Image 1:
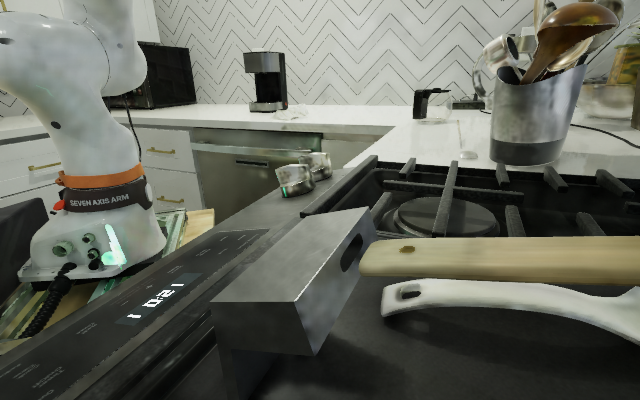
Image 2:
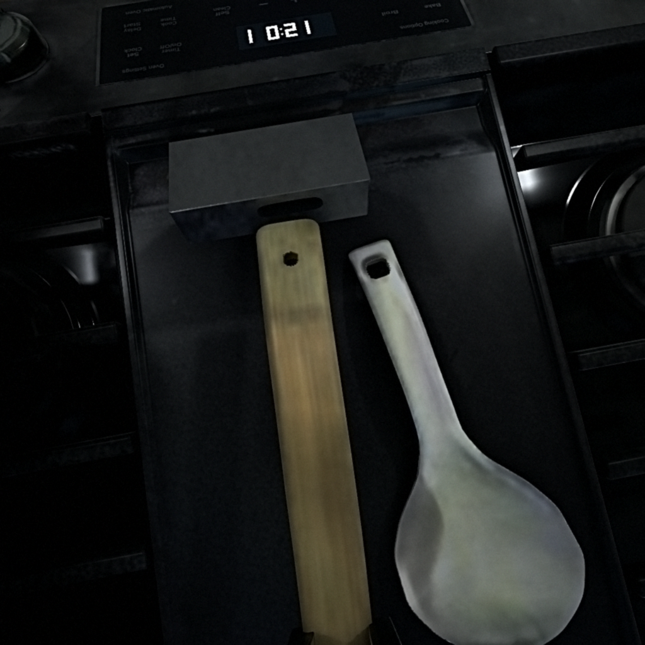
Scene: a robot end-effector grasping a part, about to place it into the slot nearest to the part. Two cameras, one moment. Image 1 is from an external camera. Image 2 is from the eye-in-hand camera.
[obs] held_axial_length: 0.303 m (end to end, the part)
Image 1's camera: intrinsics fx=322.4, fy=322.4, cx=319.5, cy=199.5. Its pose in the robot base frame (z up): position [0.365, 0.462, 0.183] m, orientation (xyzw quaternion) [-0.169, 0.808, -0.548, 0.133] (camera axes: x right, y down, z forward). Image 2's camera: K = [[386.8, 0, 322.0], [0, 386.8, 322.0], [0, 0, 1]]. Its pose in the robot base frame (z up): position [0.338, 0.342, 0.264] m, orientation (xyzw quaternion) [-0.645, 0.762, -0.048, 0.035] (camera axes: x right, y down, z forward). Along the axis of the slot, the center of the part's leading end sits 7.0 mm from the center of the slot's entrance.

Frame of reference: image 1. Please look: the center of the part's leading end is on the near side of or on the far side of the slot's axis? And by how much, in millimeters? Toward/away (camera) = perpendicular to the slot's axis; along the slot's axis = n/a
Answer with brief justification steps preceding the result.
Image 1: leading end at [366, 257], slot at [352, 251]
Image 2: leading end at [286, 225], slot at [289, 207]
Let g be the gap along the axis, d the offset away from image 1's camera, and s the offset downward in image 1
s ≈ 3.2 mm
In image 1 it looks 5.8 mm out along the axis: 0.91 g + 0.42 d - 0.01 s = 5.8
In image 2 it looks -2.5 mm across the axis (right is positive): 0.9 d - 0.44 s = -2.5
Solving: g = 7.0 mm, d = -1.2 mm
Answer: Near side, 1.2 mm

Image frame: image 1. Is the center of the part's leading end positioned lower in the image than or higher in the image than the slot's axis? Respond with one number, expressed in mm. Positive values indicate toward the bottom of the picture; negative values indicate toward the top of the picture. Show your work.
Leading end at [366, 257], slot at [352, 251]
Gap along the axis ≈ 7.0 mm
Pushed straight in, it lands at [351, 258]
Its miss has a component of 7.4 px toward the bottom of the picture
Scale that way ≈ 2.29 px/mm
Offset = 7.4 / 2.29 = 3.2 mm
Answer: 3.2

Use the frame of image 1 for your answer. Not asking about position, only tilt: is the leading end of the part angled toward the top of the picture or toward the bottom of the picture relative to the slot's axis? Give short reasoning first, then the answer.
Leading end at [366, 257]
50 mm back along its center line: [499, 256]
If it were straight, that would be at [497, 247]
The difference has a component of 9.2 px toward the bottom of the picture
At about 2.9 px/mm, that's 9.2 / 2.9 = 3.2 mm
Its tail end leans asin(3.2 / 50) = 4° that way, so its leading end points toward the top of the picture
Answer: Up

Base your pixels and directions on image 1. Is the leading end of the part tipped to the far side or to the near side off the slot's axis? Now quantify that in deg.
Near side, 1°
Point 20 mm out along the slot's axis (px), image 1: [396, 247]
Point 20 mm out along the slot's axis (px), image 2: [296, 246]
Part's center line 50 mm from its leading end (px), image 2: [302, 338]
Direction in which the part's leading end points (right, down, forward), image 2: [-0.15, -0.92, 0.35]
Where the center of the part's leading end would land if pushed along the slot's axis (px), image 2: [284, 212]

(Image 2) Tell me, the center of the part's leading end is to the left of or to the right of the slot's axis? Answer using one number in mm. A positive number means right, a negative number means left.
-2.5

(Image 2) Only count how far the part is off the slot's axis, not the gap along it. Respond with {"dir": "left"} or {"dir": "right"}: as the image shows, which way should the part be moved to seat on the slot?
{"dir": "right"}

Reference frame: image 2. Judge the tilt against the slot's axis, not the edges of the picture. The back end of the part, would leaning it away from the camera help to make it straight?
No
